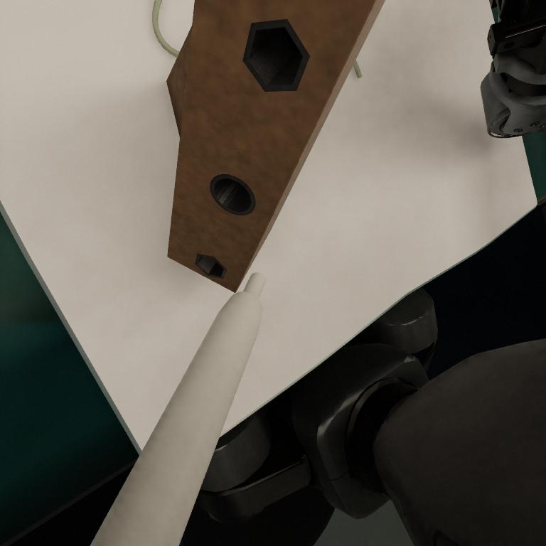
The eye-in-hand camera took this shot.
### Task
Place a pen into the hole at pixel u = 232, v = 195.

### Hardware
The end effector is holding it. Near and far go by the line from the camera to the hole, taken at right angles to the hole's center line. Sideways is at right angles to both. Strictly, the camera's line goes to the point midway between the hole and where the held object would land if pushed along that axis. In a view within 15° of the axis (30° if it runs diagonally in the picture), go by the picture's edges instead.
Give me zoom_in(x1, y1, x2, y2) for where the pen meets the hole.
zoom_in(110, 100, 440, 430)
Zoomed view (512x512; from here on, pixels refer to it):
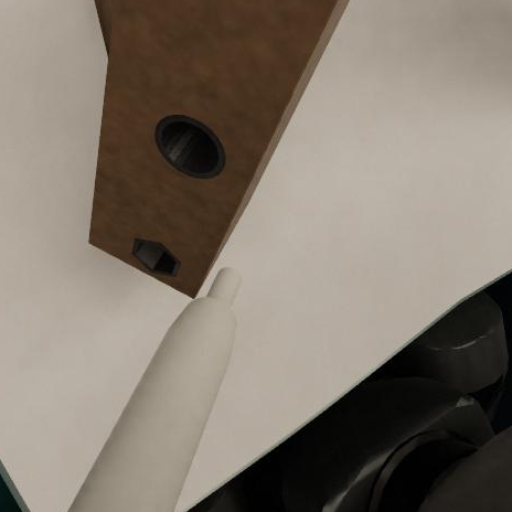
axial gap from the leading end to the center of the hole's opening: 25.0 mm
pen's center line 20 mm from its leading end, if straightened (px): (186, 359)
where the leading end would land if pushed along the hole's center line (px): (272, 197)
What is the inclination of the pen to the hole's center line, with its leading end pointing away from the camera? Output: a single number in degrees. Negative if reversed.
21
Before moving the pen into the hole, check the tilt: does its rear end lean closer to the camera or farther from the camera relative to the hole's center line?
closer
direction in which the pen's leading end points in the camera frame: [0.22, -0.53, 0.82]
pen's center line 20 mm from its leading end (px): (200, 340)
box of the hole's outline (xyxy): [161, 121, 218, 173]
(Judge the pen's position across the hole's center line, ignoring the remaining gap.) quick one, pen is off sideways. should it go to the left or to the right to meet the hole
to the left
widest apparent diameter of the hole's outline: 65 px
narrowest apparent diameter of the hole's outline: 42 px
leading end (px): (229, 278)
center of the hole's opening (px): (189, 148)
